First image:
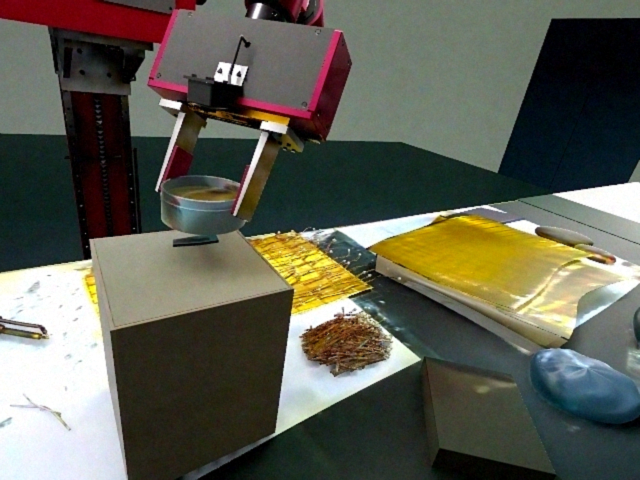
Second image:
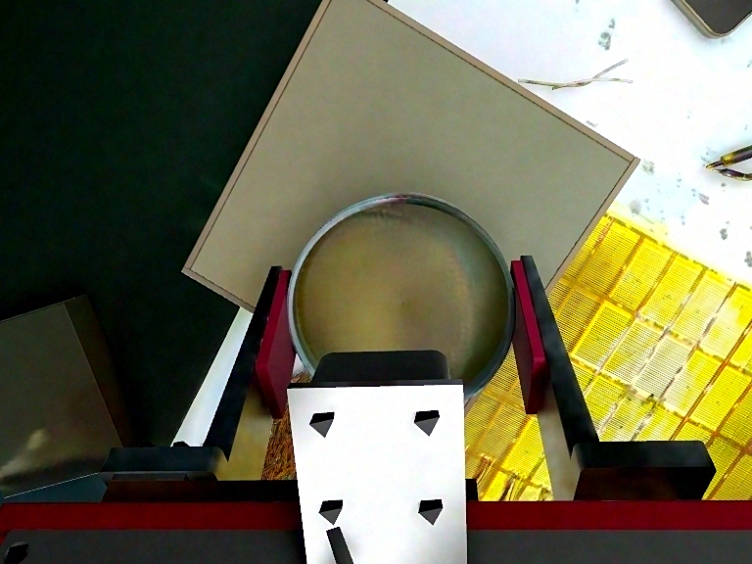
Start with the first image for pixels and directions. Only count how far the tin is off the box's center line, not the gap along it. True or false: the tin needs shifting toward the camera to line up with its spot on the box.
True
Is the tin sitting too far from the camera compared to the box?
Yes
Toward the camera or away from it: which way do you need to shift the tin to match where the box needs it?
Toward
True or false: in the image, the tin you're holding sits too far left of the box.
False
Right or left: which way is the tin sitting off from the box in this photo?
right
